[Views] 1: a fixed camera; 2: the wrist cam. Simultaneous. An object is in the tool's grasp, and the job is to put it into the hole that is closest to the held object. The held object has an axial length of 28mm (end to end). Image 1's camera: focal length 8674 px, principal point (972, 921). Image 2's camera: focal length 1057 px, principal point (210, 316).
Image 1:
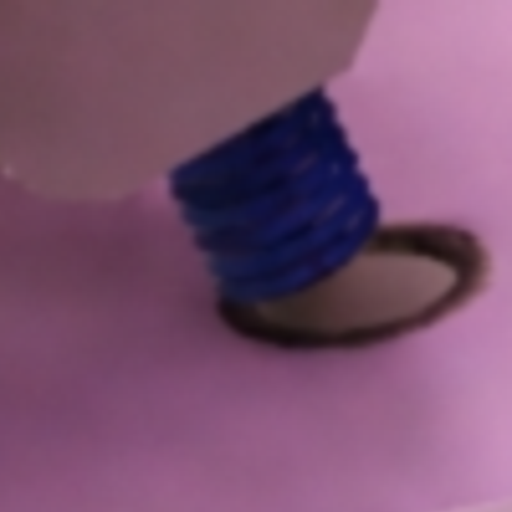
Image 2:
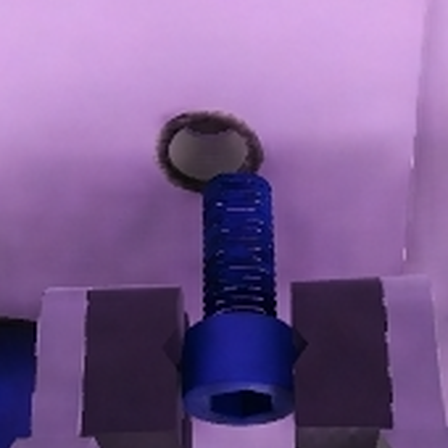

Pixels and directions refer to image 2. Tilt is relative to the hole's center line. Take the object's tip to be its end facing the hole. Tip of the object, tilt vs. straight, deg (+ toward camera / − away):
13°
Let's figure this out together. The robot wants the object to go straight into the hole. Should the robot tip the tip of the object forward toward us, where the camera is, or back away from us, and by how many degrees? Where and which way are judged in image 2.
Back away from us, 13 degrees.
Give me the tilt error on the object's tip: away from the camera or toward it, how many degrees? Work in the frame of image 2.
Toward the camera, 13°
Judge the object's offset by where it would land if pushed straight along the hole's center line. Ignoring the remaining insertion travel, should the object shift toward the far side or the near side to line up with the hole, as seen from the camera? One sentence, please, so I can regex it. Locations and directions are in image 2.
It should shift toward the near side.
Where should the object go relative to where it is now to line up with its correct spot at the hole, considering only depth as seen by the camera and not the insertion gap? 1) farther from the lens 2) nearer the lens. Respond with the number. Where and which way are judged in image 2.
2
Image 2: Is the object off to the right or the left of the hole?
It's off to the right.
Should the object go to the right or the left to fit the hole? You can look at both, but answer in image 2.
It should go to the left.
